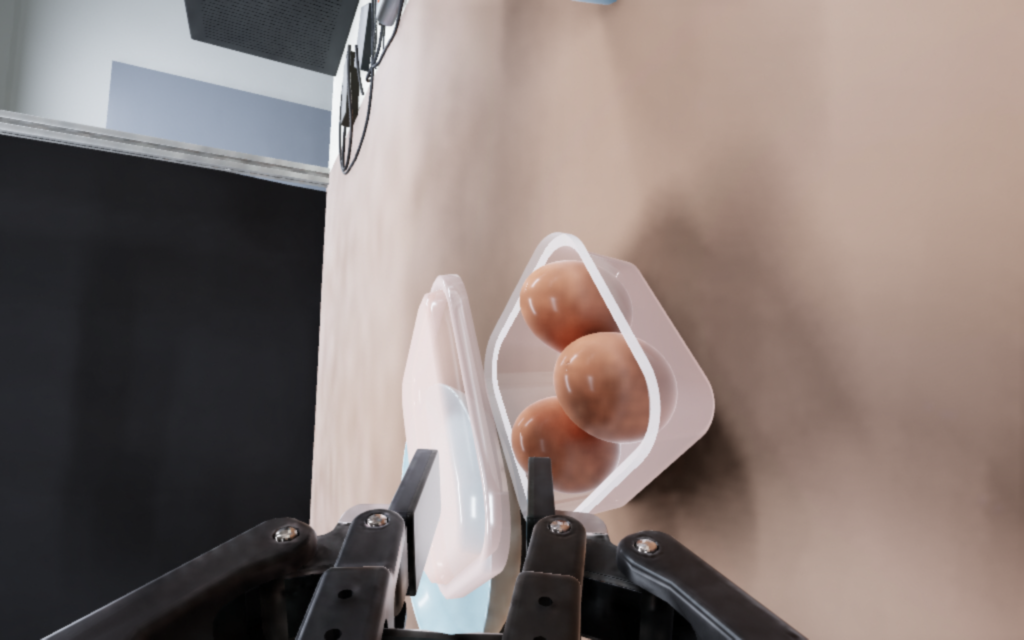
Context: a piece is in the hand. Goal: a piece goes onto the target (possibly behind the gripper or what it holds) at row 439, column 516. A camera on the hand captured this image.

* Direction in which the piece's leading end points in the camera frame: [0.94, -0.03, 0.34]
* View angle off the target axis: 63°
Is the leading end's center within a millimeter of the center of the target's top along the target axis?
No
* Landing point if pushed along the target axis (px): x=515, y=434
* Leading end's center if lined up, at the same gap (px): x=454, y=442
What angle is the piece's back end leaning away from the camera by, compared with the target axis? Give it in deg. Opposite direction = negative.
8
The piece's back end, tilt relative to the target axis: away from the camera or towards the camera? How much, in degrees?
Away, 8°
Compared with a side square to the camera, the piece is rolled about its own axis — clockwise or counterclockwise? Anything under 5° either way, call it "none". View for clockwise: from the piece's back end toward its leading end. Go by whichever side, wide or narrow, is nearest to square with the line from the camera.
Counterclockwise
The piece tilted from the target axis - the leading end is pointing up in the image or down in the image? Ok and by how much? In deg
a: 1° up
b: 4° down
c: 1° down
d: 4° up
d
